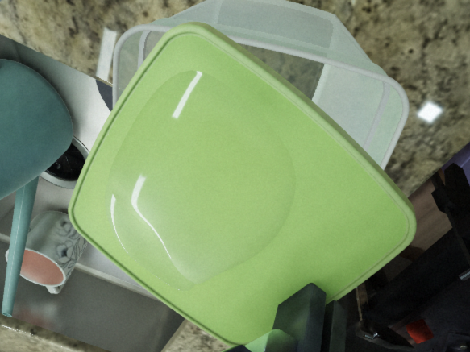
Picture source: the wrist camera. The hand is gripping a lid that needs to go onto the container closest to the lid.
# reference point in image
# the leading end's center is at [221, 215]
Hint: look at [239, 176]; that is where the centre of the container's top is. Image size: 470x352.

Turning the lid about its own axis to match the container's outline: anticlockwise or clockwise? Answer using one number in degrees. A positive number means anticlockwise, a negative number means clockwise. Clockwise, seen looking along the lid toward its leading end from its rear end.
25

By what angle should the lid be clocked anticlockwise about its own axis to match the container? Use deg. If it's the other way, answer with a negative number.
25

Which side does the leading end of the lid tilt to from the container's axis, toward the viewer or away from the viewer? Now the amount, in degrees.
away, 10°

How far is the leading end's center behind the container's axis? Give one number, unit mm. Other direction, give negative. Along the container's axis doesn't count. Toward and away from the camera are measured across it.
8

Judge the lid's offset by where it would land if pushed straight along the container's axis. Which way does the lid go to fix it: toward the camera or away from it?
Toward the camera, 8 mm.

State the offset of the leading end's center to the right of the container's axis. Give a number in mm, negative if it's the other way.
-3

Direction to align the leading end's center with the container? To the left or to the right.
right

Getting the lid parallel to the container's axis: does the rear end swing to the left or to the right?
right

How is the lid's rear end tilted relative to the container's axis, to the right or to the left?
left

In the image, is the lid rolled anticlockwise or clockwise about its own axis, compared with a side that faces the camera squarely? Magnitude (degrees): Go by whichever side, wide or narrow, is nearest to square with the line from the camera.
clockwise, 12°
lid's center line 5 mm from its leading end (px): [217, 222]
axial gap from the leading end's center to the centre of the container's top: 16 mm
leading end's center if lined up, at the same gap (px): [233, 202]
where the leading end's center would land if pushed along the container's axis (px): [228, 190]
